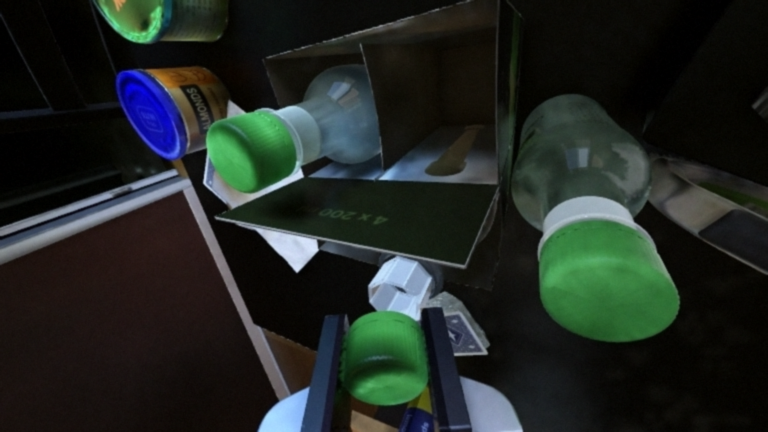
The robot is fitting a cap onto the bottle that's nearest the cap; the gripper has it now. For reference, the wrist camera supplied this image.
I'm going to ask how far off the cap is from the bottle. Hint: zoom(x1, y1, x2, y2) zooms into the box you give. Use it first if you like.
zoom(280, 250, 440, 410)
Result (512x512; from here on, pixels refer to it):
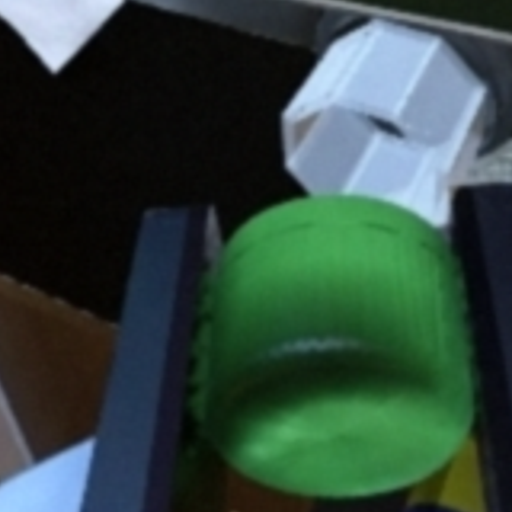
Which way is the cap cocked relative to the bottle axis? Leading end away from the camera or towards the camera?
Away
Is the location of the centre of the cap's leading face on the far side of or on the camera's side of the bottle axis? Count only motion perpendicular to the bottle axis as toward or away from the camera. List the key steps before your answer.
Leading end at (336, 274), bottle at (362, 169)
Gap along the axis ≈ 5.8 mm
Pushed straight on, it lands at (358, 233)
Its miss has a component of 56.5 px away from the camera
Scale that way ≈ 5.51 px/mm
Offset = 56.5 / 5.51 = 10.3 mm
Final answer: Far side
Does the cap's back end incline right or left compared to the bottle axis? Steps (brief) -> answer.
Leading end at (336, 274)
10 mm back along its center line: (338, 362)
If it were straight, that would be at (294, 353)
The difference has a component of 43.0 px right
At about 10.34 px/mm, that's 43.0 / 10.34 = 4.2 mm
Its back end leans asin(4.2 / 10) = 25° that way, so its leading end points left
Final answer: Right
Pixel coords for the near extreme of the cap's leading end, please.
(372, 195)
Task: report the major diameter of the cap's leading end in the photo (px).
236
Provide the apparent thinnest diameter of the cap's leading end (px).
152
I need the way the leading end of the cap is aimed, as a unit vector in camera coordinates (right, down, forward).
[-0.01, -0.51, 0.86]
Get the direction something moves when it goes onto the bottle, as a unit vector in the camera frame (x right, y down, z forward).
[0.43, -0.47, 0.77]
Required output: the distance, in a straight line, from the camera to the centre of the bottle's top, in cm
10.1 cm
